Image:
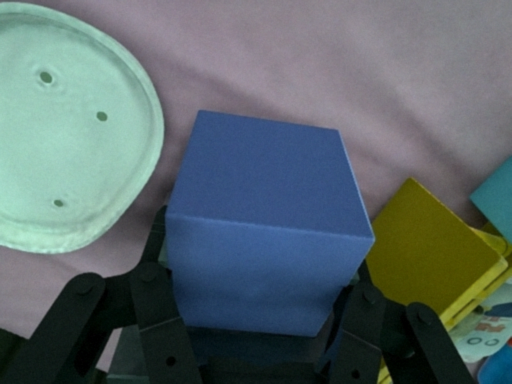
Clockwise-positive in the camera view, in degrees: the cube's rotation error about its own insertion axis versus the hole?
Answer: 2°

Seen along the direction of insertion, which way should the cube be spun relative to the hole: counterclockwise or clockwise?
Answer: It should be spun counterclockwise.

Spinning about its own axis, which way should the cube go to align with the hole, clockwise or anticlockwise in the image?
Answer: It should go anticlockwise.

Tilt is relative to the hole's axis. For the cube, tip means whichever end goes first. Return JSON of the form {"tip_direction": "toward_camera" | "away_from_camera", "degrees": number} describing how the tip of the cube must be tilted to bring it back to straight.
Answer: {"tip_direction": "toward_camera", "degrees": 5}

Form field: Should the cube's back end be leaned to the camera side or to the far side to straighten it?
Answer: The back end should be leaned 5° to the far side.

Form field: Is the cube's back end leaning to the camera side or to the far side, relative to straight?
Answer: The back end leans 5° to the camera side.
